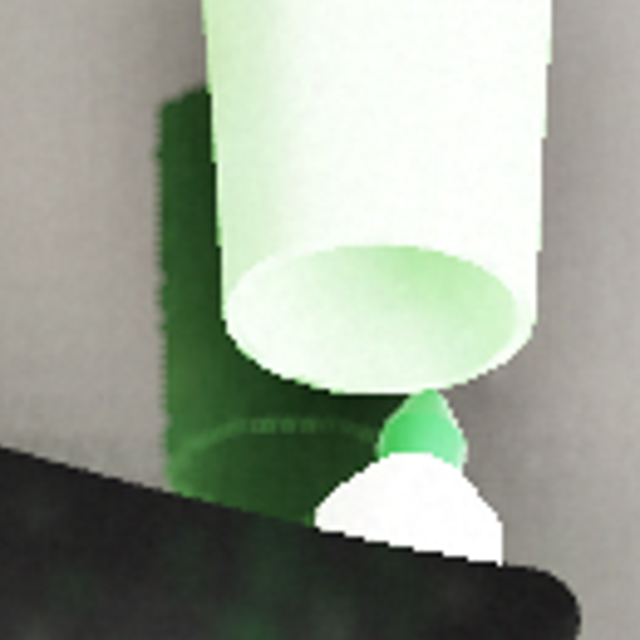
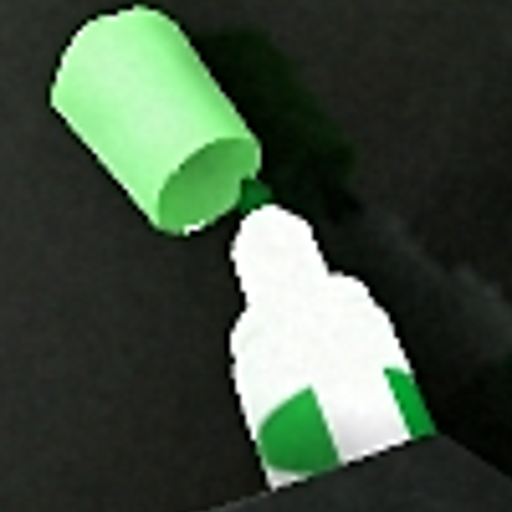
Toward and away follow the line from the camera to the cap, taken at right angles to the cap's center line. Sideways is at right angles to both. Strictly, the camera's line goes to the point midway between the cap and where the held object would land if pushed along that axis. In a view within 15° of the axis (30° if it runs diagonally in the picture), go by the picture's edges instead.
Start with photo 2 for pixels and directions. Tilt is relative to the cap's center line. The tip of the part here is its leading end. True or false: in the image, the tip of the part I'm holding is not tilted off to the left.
True
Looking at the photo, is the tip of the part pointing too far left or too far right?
It's pointing too far right.
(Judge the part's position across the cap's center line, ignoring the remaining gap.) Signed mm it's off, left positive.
-4.0 mm
